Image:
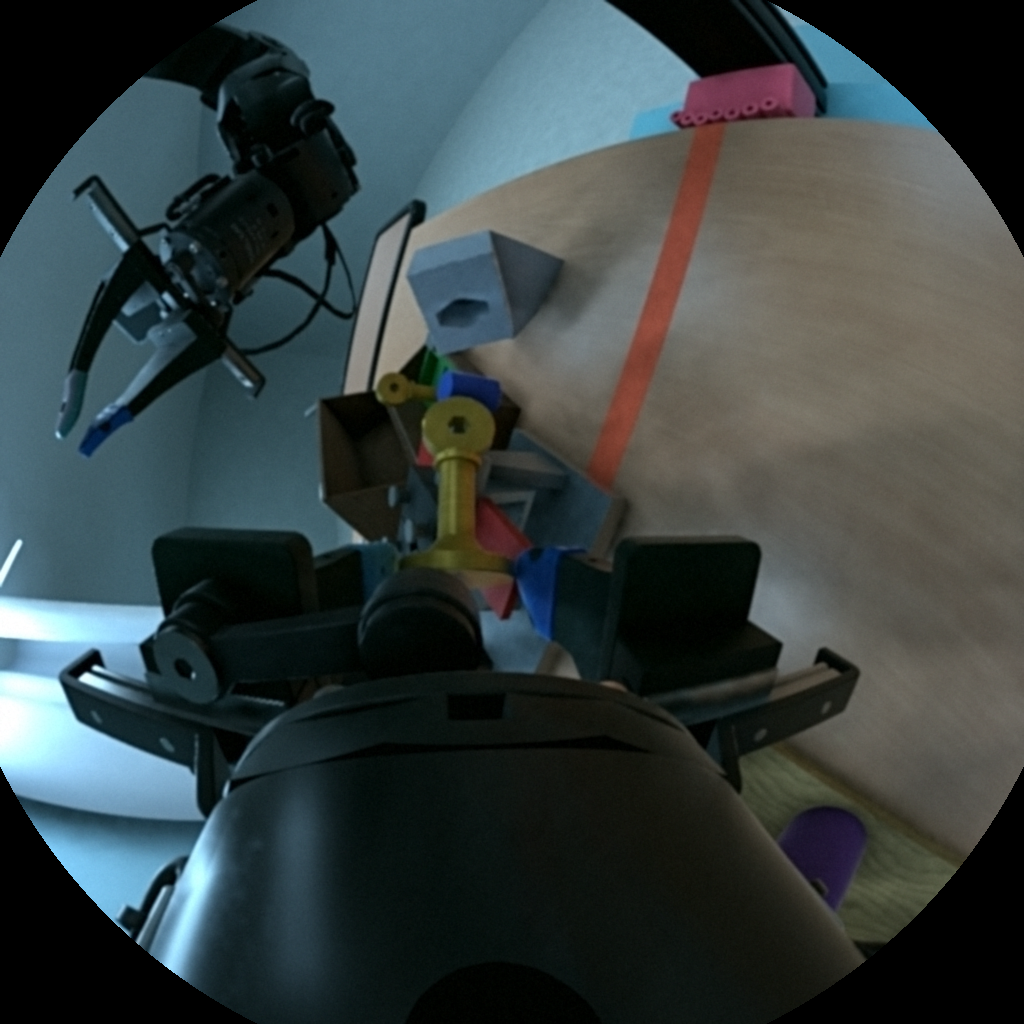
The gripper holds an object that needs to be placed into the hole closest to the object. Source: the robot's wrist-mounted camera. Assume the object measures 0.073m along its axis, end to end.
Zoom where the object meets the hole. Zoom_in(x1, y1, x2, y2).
zoom_in(140, 150, 620, 630)
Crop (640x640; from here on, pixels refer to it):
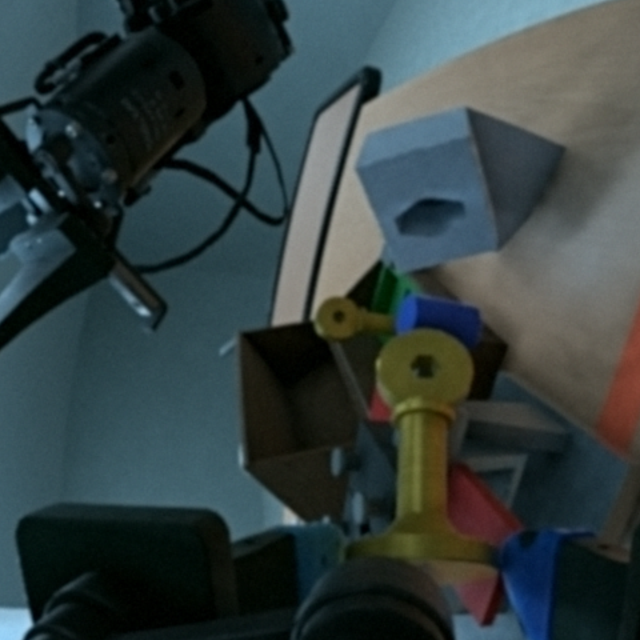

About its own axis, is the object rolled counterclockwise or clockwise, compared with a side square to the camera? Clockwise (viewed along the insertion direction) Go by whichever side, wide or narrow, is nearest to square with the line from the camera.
clockwise

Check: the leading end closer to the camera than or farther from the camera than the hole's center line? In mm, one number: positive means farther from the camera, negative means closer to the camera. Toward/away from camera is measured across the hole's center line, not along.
0.0

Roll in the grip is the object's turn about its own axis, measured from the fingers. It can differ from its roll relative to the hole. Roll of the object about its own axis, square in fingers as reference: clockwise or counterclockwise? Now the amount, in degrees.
2.6° clockwise

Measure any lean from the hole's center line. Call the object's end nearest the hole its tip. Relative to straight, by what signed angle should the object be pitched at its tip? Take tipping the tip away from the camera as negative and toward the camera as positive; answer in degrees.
-13.2°

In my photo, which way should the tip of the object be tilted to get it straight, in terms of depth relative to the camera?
Away from the camera

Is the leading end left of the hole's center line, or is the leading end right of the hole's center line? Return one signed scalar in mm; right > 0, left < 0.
-0.5

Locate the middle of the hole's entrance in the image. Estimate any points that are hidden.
[430, 217]

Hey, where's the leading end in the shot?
[425, 335]

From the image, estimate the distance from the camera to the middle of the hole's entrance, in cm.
22.7 cm

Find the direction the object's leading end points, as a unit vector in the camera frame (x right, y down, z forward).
[-0.04, -0.94, 0.33]

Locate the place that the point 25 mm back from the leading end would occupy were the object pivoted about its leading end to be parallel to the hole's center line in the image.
[424, 394]

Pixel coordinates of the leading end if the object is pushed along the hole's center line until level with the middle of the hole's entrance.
[429, 217]
